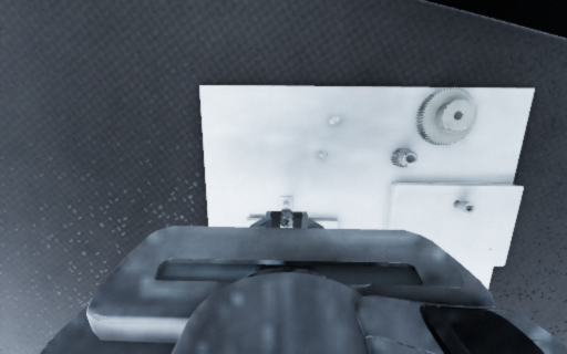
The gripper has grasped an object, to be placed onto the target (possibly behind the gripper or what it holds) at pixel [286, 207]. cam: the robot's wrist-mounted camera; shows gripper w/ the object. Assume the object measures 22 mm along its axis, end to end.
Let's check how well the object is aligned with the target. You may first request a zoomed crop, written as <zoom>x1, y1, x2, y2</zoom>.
<zoom>220, 150, 340, 270</zoom>
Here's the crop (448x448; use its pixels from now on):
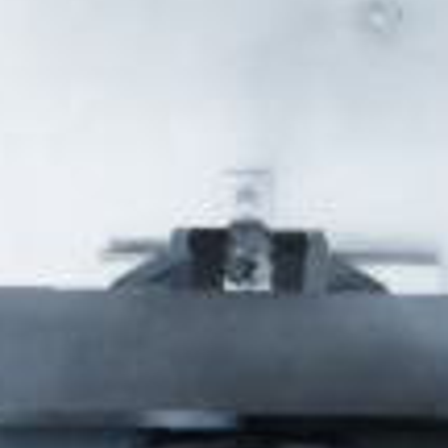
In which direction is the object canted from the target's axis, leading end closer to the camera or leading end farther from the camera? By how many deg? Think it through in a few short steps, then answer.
If it were straight, the object would be seen about 21° from end-on
It's seen about 36° from end-on
Its rear end leans 36 - 21 = 15° farther from the camera, so its leading end points closer to the camera
Answer: Closer, 15 deg
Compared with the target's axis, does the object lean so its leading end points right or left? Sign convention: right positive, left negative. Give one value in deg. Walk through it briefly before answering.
Leading end at (248, 237)
20 mm back along its center line: (248, 282)
If it were straight, that would be at (249, 265)
The difference has a component of 1.7 px left
At about 3.8 px/mm, that's 1.7 / 3.8 = 0.4 mm
Its rear end leans asin(0.4 / 20) = 1° that way, so its leading end points right
Answer: +1
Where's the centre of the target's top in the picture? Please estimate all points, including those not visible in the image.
(246, 214)
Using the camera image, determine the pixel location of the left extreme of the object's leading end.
(222, 237)
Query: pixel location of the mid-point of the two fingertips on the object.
(248, 249)
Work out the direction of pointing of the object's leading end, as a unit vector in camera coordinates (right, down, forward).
[0.02, -0.43, 0.90]
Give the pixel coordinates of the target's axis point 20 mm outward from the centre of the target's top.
(247, 237)
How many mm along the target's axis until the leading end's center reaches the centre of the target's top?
Unclear at this size: probably 2 to 26 mm. A closer look would settle it.
